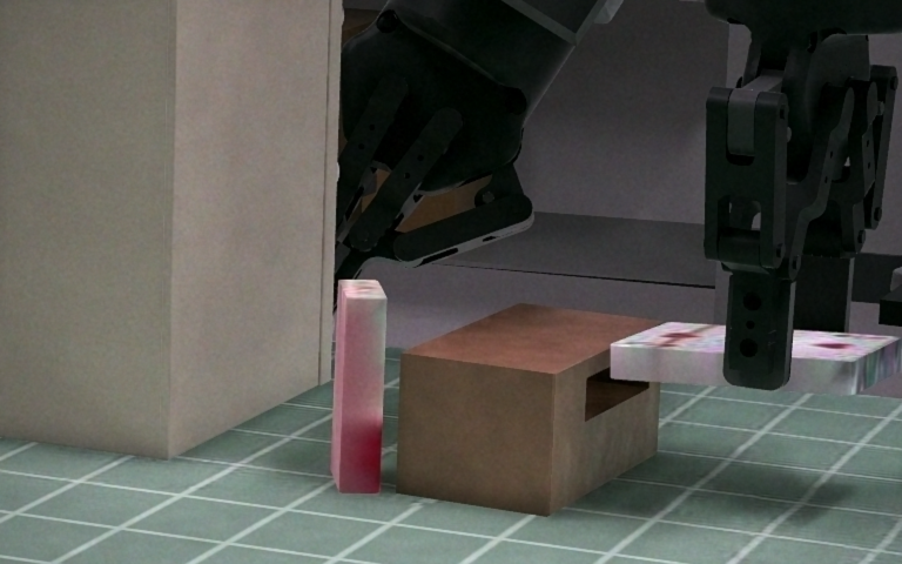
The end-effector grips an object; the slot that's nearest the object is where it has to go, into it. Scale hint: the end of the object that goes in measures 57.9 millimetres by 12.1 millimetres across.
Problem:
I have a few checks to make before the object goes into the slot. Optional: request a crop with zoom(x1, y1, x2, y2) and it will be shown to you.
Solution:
zoom(462, 90, 902, 530)
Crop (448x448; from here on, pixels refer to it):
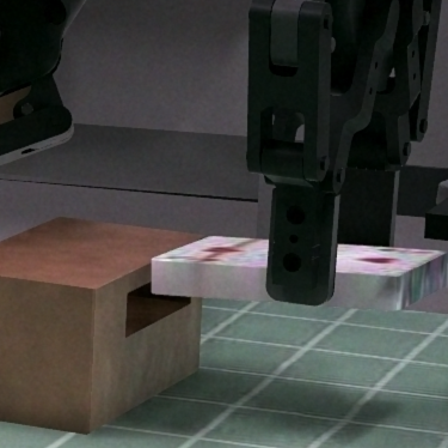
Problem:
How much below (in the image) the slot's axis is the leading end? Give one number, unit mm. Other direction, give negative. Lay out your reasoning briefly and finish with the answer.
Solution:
Leading end at (179, 264), slot at (159, 298)
Gap along the axis ≈ 5.6 mm
Pushed straight in, it lands at (164, 262)
Its miss has a component of 36.7 px up in the image
Scale that way ≈ 2.85 px/mm
Offset = 36.7 / 2.85 = 12.9 mm
Answer: -12.9
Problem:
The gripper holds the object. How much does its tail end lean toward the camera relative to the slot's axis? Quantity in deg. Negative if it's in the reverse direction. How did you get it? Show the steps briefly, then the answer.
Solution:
If it were straight, the object would be seen about 69° from end-on
It's seen about 69° from end-on
Its tail end leans 69 - 69 = 0°
Answer: 0
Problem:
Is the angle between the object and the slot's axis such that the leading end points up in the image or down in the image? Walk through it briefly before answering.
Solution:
Leading end at (179, 264)
50 mm back along its center line: (314, 273)
If it were straight, that would be at (314, 282)
The difference has a component of 8.6 px up in the image
At about 2.91 px/mm, that's 8.6 / 2.91 = 3.0 mm
Its tail end leans asin(3.0 / 50) = 3° that way, so its leading end points down in the image
Answer: Down
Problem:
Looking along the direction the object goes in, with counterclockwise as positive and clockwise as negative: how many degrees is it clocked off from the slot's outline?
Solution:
-2°
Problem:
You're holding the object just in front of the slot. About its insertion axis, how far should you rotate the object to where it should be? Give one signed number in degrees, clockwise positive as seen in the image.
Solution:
-2°
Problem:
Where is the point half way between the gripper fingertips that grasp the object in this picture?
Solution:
(330, 278)
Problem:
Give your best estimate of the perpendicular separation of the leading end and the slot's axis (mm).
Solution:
12.9 mm
